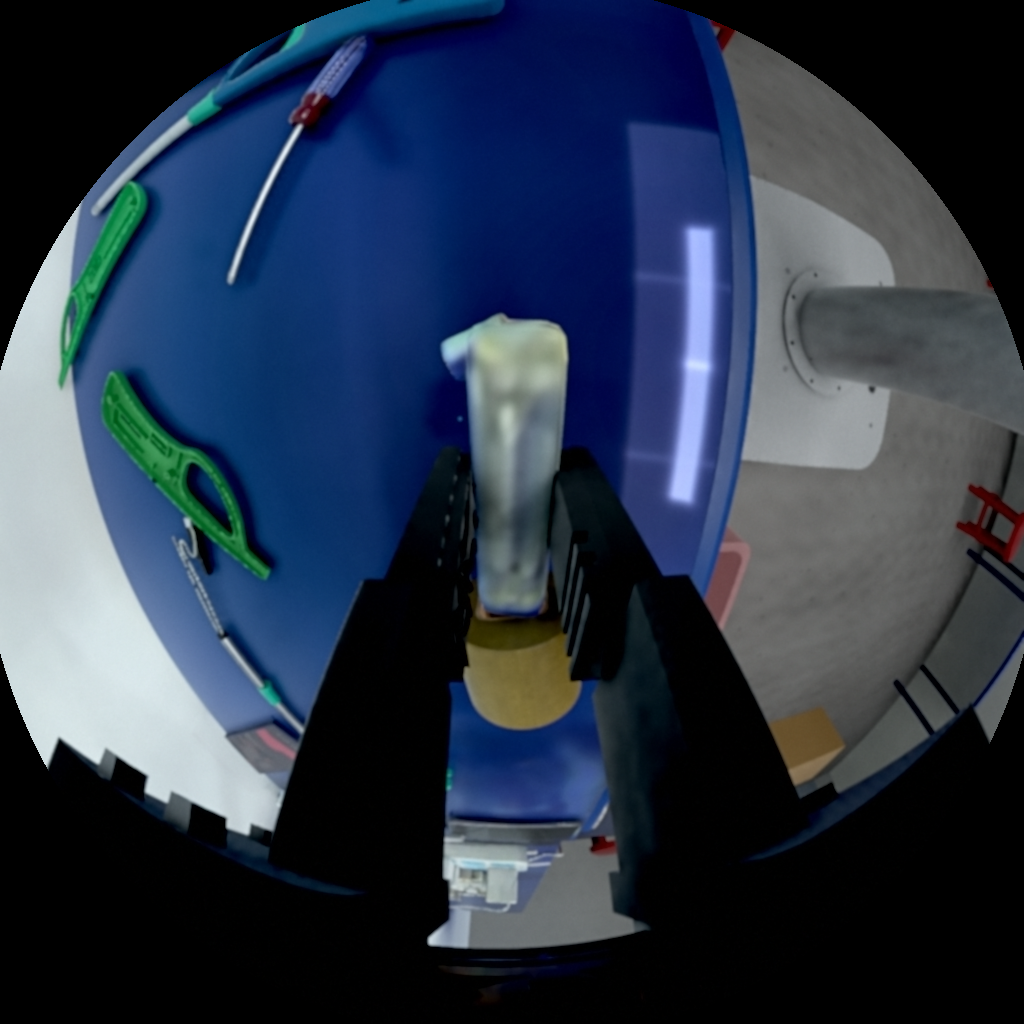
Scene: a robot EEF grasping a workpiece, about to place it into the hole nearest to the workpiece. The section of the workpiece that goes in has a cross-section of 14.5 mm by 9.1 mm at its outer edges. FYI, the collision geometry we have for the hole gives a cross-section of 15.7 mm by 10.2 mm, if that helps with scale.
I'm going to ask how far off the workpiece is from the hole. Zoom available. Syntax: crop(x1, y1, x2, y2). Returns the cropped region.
crop(290, 340, 640, 690)
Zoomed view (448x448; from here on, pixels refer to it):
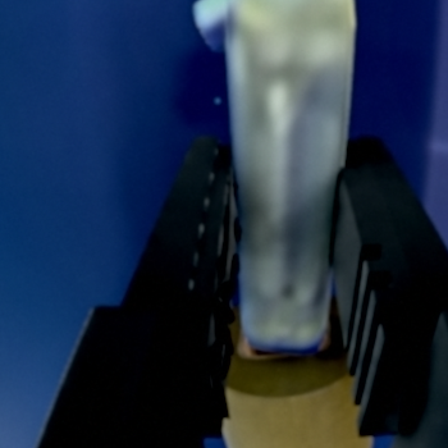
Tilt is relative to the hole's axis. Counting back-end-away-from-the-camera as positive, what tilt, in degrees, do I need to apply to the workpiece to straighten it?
13 degrees
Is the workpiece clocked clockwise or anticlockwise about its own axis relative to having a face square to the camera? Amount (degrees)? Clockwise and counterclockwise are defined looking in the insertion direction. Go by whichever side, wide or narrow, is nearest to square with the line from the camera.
7° clockwise
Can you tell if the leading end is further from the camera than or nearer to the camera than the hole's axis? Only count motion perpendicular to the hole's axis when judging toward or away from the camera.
Nearer
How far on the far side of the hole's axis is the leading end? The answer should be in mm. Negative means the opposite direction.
-3
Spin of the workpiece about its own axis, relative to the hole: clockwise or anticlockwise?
Clockwise
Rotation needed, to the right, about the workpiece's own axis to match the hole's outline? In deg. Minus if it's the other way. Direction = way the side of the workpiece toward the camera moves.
8
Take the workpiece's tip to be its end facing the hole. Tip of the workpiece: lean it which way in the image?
Right
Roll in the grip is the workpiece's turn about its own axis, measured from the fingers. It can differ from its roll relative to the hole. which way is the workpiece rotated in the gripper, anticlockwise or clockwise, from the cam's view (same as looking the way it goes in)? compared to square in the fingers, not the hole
clockwise
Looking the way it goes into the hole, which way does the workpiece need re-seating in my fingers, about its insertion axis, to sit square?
Counterclockwise
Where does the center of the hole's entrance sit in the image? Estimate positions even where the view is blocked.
(284, 336)
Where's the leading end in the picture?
(285, 339)
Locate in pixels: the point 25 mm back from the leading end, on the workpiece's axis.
(286, 232)
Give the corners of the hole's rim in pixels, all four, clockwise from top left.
(246, 324), (323, 317), (327, 350), (242, 357)
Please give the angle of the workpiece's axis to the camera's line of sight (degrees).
39
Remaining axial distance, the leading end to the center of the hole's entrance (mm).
1 mm
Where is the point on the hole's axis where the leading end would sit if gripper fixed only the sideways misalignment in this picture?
(283, 330)
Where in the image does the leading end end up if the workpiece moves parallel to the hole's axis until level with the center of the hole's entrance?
(286, 344)
